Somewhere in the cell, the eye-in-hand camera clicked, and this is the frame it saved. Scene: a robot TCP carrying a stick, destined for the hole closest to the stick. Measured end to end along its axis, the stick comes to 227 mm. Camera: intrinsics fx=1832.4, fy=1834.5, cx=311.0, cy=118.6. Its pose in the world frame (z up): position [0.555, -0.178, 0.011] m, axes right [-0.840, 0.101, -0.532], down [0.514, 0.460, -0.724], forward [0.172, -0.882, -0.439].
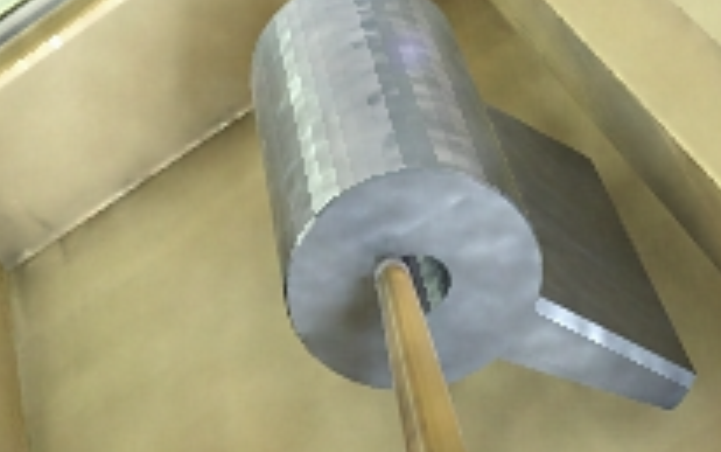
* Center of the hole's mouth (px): (415, 285)
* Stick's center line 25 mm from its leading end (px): (429, 427)
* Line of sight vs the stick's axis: 32°
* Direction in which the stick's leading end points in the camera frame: [-0.09, -0.45, 0.89]
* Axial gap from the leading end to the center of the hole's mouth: 3 mm
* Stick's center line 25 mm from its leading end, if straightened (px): (433, 431)
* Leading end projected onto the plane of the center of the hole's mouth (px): (388, 258)

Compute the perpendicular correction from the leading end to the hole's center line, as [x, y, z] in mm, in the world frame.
[-0.6, 0.0, -4.2]

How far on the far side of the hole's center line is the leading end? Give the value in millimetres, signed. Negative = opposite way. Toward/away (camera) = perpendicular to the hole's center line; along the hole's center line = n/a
-4

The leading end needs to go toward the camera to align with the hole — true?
No

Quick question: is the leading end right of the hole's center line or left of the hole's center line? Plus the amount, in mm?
Left, 2 mm

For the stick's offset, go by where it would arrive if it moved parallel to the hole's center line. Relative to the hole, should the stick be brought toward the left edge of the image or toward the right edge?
It should be brought toward the right edge.

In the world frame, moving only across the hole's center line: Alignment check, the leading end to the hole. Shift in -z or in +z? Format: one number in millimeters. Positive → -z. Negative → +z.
4

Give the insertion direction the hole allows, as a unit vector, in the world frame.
[0.00, -1.00, 0.00]

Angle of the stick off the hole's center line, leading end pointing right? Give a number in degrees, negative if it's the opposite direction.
0
